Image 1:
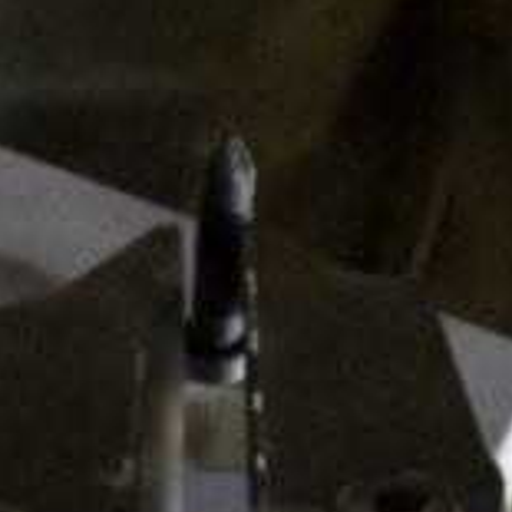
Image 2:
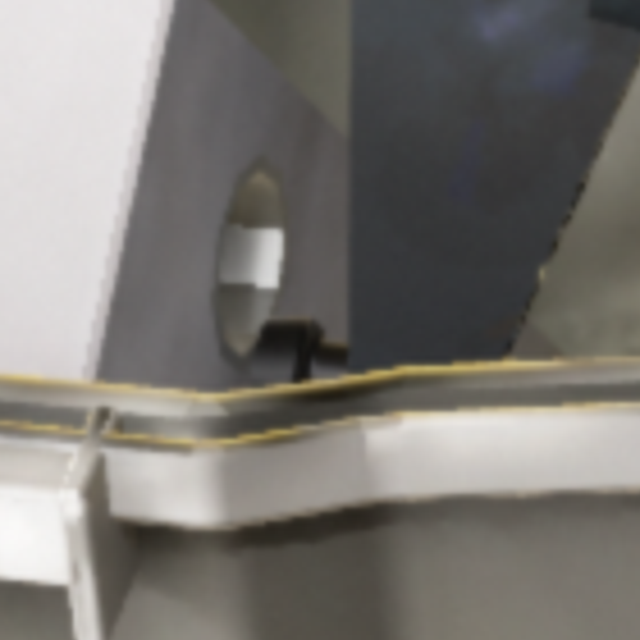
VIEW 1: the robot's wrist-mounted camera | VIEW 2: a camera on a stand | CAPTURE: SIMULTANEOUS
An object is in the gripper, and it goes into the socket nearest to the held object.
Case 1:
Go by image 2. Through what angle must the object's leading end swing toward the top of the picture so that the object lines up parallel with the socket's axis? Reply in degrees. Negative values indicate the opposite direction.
1
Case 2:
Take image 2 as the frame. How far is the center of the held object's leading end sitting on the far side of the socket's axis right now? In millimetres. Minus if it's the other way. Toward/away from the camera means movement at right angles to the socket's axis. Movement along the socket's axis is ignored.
2
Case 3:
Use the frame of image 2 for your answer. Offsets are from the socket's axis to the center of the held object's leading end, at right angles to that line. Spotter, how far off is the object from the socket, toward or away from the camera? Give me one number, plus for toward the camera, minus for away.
-2 mm
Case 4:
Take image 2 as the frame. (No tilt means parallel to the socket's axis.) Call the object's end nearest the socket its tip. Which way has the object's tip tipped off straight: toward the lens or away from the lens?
Toward the lens, by 5°.
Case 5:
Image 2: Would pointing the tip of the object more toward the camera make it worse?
Yes
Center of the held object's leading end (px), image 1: (213, 362)
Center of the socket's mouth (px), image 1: (213, 422)
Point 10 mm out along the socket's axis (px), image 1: (233, 318)
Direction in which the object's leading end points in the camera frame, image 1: [-0.07, 0.96, 0.28]
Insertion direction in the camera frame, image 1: [-0.17, 0.95, 0.27]
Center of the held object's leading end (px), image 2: (264, 372)
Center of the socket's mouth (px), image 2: (251, 263)
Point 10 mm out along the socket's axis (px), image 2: (406, 282)
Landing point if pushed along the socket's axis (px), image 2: (246, 369)
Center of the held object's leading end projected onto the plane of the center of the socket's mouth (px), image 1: (211, 374)
